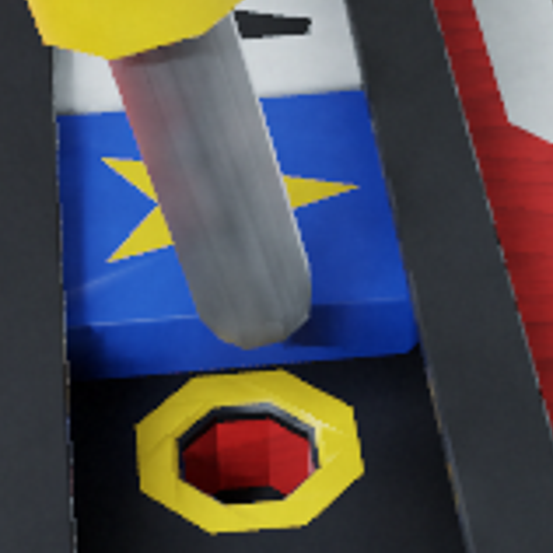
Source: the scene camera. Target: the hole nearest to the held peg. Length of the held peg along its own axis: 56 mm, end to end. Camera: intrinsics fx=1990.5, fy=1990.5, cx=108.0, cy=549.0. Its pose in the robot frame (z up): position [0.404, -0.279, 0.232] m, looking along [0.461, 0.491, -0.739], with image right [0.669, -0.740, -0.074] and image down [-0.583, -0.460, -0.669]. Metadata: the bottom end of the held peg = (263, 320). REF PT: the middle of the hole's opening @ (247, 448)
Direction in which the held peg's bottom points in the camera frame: [0.30, 0.69, 0.66]
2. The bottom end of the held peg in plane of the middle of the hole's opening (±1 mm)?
No
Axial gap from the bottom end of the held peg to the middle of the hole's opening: 10.0 mm
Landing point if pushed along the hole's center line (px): (265, 411)
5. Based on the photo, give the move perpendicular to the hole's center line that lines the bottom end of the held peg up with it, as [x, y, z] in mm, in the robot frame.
[-4.3, -1.6, 0.0]
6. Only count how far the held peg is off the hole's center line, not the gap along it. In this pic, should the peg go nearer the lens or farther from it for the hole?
Nearer
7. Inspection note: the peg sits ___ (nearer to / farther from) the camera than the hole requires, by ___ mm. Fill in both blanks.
Farther from, 4.3 mm
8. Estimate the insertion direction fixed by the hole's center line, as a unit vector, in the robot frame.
[0.00, 0.00, -1.00]
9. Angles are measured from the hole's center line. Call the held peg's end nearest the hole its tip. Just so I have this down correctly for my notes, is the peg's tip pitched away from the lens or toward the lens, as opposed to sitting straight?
Toward
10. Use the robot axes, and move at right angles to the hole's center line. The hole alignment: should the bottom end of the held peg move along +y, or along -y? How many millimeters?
1.6 mm -y
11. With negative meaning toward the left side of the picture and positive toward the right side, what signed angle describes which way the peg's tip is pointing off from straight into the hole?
+14°
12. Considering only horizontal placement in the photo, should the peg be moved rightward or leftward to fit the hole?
It should be moved leftward.
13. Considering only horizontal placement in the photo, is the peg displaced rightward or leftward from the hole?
It's displaced rightward.
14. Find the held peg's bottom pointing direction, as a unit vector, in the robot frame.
[0.11, -0.22, -0.97]
